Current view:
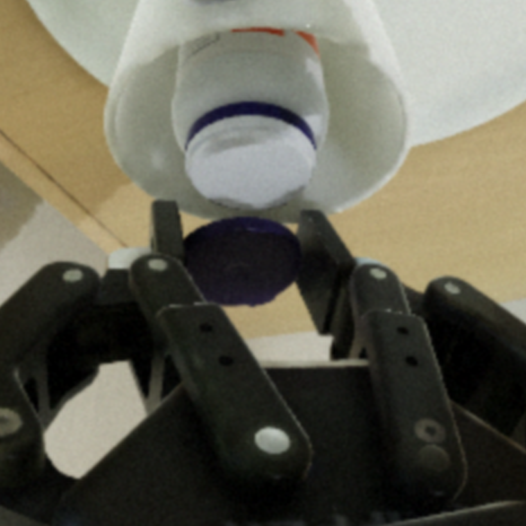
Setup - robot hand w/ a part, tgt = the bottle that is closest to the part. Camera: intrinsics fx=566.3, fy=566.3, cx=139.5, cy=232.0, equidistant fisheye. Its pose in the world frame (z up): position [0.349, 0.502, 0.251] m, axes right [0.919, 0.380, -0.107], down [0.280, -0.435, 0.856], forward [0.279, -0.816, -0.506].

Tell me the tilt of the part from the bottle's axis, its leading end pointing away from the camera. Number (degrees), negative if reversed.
9
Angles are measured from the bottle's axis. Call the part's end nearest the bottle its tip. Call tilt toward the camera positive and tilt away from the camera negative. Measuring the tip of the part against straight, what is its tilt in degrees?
-9°
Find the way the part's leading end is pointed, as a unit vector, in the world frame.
[-0.02, -0.19, -0.98]
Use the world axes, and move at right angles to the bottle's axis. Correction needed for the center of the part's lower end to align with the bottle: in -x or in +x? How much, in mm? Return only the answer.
6.4 mm -x
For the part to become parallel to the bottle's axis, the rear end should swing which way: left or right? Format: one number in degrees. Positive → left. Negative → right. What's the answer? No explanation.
7
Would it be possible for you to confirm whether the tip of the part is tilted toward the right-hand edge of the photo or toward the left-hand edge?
It is tilted toward the left-hand edge.
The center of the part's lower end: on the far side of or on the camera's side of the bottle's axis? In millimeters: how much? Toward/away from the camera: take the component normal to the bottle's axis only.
17.9 mm to the far side
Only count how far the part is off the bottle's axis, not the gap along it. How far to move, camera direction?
17.9 mm toward the camera.
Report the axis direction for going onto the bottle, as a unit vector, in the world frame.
[0.00, 0.00, -1.00]
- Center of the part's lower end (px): (238, 260)
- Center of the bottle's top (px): (250, 176)
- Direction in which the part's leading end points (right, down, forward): [0.02, -0.76, 0.65]
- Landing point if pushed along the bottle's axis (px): (239, 210)
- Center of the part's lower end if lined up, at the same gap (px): (250, 229)
